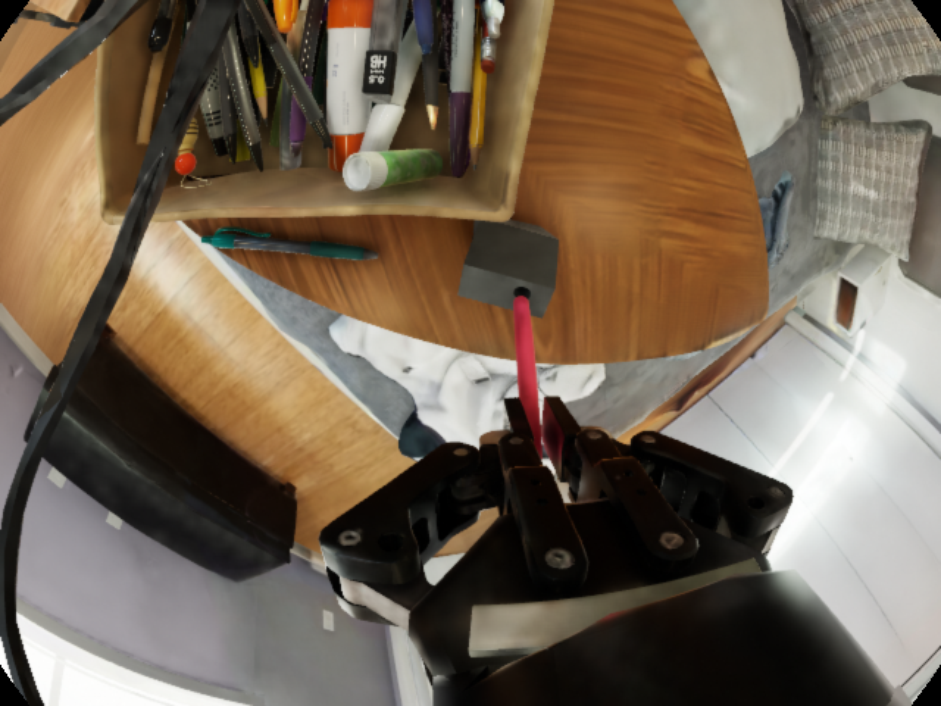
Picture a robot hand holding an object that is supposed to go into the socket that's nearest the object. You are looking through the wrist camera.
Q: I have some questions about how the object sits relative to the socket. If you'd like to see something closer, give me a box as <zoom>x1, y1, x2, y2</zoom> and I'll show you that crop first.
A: <zoom>460, 220, 610, 370</zoom>
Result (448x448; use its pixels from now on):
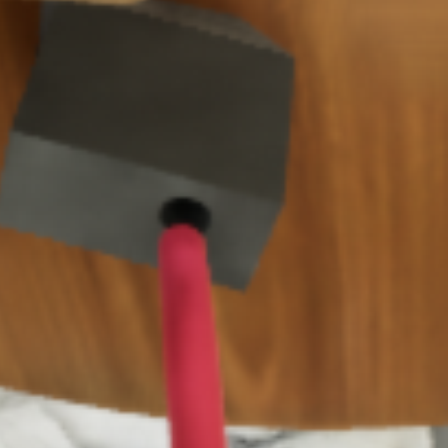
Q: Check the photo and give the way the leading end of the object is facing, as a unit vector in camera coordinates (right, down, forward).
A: [0.03, -0.78, 0.63]
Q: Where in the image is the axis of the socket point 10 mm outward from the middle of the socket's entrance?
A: (179, 251)
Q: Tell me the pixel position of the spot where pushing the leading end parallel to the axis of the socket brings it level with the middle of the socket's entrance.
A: (185, 205)
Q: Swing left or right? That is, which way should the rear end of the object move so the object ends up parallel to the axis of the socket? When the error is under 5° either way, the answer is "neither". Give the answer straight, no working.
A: Left
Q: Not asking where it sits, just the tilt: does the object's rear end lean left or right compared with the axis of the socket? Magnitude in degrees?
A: 11° right
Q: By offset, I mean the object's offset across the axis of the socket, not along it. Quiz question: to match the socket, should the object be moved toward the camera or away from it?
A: Away from it
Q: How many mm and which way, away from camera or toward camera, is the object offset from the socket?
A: 3.2 mm toward the camera.
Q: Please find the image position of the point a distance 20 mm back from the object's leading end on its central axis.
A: (187, 312)
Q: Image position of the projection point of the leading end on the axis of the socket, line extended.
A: (179, 248)
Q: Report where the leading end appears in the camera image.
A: (180, 236)
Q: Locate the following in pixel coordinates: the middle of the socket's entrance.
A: (185, 217)
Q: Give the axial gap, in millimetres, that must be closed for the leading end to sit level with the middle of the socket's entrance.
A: 9.1 mm
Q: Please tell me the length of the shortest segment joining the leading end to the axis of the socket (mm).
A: 3.2
